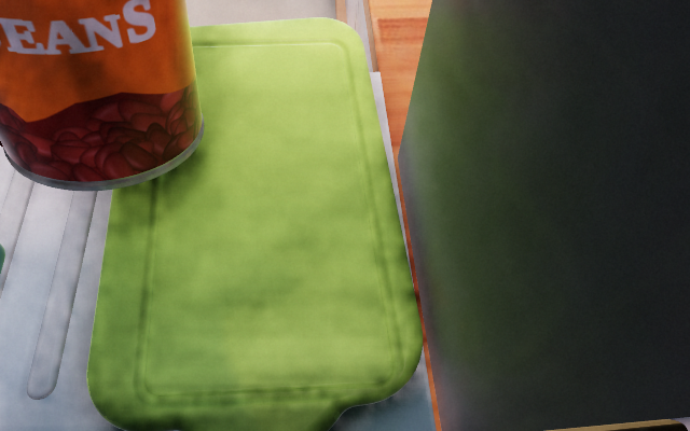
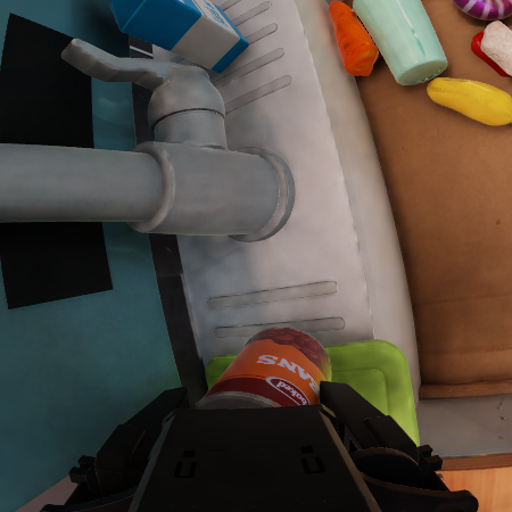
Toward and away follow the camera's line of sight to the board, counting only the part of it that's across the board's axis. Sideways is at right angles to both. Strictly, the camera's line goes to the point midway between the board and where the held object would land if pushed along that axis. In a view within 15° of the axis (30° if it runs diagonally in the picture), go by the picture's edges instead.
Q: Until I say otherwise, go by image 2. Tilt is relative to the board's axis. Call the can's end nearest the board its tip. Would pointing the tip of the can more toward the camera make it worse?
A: No
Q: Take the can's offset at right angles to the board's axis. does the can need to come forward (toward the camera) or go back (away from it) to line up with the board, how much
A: back, 28 mm
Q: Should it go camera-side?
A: No.
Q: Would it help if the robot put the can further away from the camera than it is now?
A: Yes
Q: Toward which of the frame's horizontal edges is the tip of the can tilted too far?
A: Toward the top edge
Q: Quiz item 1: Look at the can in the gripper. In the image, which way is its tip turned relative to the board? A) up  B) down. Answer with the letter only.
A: A
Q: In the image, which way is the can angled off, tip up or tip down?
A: Tip up
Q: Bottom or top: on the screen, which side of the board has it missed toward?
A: top
